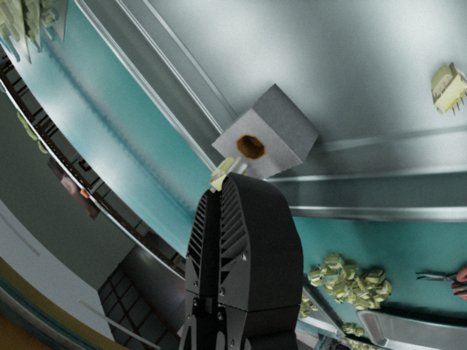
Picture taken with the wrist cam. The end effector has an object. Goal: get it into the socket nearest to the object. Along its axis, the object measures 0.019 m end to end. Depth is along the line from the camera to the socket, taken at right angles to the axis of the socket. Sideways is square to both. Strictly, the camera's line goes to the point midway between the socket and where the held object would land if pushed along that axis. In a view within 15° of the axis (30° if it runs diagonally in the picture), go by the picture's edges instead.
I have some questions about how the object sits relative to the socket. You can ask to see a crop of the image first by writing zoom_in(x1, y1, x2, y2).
zoom_in(180, 120, 280, 220)
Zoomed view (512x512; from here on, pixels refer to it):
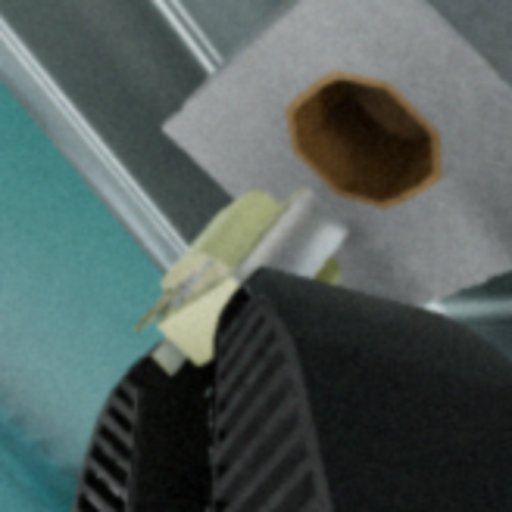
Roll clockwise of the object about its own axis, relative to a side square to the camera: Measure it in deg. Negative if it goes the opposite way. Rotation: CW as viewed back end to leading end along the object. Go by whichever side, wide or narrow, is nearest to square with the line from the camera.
11
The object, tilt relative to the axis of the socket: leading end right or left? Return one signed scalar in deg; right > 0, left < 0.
0
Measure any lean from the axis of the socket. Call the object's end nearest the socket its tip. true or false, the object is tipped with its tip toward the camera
false
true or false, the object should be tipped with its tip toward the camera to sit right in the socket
true
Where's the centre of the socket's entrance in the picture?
(361, 142)
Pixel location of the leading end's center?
(286, 234)
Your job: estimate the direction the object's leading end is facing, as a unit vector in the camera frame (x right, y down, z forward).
[0.51, -0.66, 0.55]
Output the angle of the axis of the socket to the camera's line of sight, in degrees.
54
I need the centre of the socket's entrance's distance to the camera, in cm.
13.9 cm
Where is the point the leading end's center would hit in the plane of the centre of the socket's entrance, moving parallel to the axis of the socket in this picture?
(356, 148)
